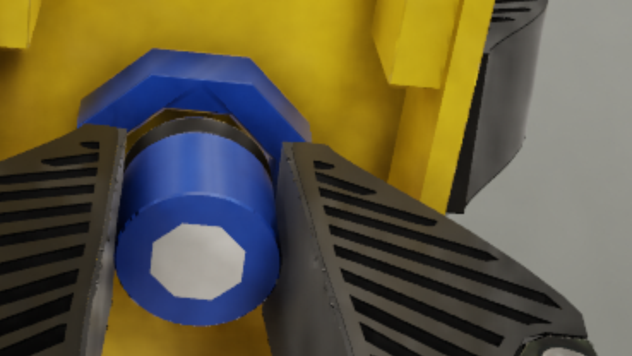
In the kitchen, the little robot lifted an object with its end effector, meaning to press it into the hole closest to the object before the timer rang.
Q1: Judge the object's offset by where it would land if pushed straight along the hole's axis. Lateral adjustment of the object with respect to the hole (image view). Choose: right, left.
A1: Left
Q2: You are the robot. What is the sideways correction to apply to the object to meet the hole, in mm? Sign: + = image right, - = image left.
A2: -1 mm
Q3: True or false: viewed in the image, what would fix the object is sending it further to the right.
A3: False
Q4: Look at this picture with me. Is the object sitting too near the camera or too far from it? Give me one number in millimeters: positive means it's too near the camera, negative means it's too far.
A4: +5 mm
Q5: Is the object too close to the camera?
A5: Yes.
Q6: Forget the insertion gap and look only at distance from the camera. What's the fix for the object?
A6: Move it away from the camera.
